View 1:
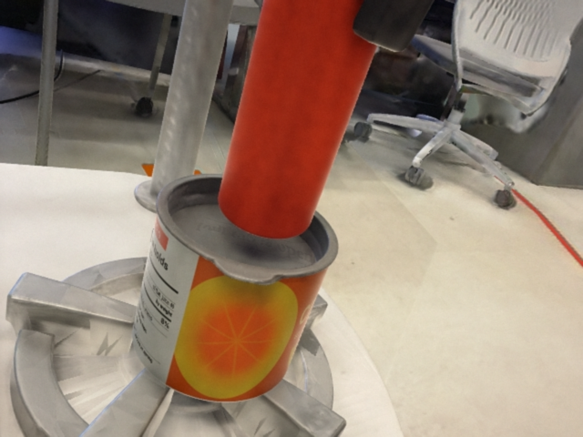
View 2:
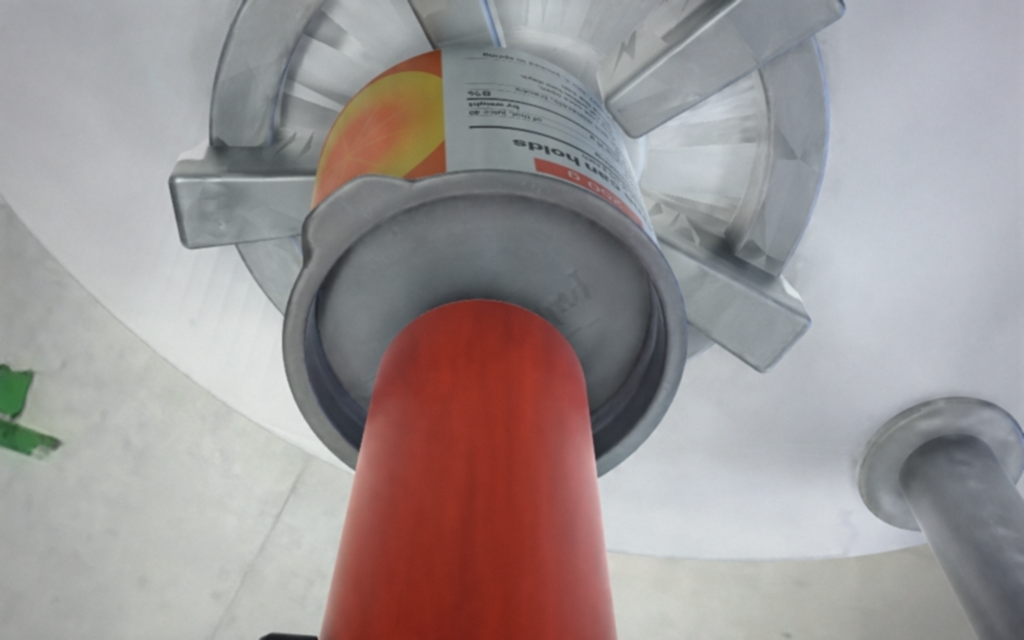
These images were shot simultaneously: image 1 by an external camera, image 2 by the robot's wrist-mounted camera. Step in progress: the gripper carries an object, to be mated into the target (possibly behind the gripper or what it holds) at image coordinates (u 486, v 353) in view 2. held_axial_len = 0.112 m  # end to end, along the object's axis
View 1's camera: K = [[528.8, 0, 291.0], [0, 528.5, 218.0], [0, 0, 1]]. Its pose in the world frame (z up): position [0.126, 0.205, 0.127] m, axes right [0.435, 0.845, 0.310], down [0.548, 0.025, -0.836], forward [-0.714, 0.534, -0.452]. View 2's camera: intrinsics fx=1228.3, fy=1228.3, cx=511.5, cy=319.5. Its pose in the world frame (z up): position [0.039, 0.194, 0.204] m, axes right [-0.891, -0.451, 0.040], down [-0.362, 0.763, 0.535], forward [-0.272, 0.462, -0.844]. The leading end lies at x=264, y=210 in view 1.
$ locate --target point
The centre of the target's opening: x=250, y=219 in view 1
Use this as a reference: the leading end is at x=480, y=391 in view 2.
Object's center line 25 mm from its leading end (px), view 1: x=282, y=150
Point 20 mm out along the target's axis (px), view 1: x=266, y=169
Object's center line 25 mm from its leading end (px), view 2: x=476, y=473
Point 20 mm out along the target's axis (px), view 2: x=490, y=428
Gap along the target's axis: 3.0 mm
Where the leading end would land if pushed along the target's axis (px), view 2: x=480, y=380
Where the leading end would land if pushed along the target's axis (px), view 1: x=262, y=217

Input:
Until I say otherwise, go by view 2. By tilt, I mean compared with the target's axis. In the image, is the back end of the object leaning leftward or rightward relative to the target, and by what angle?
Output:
Leftward, 2°

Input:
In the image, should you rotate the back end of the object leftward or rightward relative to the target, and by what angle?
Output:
Rightward, 2°

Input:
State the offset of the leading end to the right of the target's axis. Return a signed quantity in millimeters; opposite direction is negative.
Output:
-1.2

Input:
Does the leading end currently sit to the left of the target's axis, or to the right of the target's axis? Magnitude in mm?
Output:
1.2 mm left

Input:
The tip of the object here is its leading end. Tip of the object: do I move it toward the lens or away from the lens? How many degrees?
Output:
Toward the lens, 7°

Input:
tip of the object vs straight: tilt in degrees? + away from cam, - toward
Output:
+7°

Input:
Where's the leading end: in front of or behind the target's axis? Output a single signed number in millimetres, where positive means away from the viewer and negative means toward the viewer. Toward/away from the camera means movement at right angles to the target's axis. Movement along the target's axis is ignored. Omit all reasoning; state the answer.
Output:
+5.3

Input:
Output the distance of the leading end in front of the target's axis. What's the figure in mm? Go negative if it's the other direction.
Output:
-5.3

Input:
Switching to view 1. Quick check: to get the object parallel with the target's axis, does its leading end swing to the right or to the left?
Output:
Left
